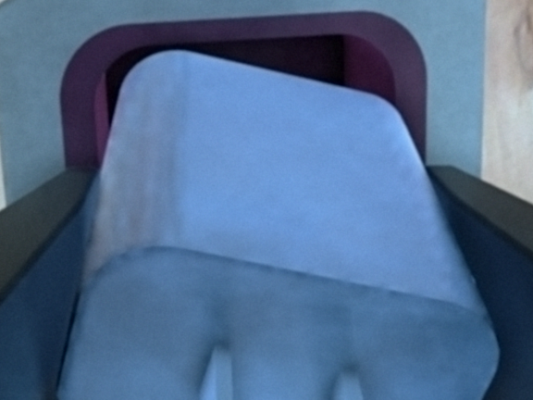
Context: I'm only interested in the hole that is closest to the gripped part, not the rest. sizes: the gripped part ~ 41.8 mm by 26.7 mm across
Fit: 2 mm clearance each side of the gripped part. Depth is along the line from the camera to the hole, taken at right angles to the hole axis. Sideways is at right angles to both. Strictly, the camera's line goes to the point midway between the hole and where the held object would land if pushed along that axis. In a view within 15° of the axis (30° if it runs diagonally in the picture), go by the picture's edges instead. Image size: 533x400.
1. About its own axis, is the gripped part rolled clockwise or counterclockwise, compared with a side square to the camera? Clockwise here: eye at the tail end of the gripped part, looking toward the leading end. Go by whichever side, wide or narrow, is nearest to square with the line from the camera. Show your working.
Across its leading end, its midline runs from (113, 121) to (390, 181)
Square to the camera, that would run from (111, 166) to (398, 138)
So it's rolled about 21° clockwise
=> clockwise

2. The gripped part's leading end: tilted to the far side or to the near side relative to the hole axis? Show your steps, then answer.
If it were straight, the gripped part would be seen about 21° from end-on
It's seen about 31° from end-on
Its tail end leans 31 - 21 = 10° to the far side, so its leading end points to the near side
=> near side

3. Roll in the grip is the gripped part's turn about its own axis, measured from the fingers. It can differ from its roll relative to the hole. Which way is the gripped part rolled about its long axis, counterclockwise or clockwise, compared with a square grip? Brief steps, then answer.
Across its leading end, its midline runs from (113, 121) to (390, 181)
Square in the fingers, that would run from (110, 152) to (397, 152)
So it's rolled about 14° clockwise
=> clockwise

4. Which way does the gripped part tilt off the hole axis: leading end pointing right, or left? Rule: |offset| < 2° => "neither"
right

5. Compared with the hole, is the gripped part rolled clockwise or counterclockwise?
clockwise

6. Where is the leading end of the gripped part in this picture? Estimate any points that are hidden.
(254, 152)

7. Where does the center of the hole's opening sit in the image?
(249, 137)

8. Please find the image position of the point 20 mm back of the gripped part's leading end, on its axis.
(263, 237)

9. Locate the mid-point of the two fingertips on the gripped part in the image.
(245, 204)

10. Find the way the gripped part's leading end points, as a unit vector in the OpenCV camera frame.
[-0.03, -0.40, 0.91]

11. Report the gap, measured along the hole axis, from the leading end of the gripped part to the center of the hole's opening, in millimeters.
6.6

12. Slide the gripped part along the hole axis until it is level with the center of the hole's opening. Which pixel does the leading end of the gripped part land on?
(248, 137)

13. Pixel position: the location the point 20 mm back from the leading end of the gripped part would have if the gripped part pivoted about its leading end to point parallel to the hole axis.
(276, 207)
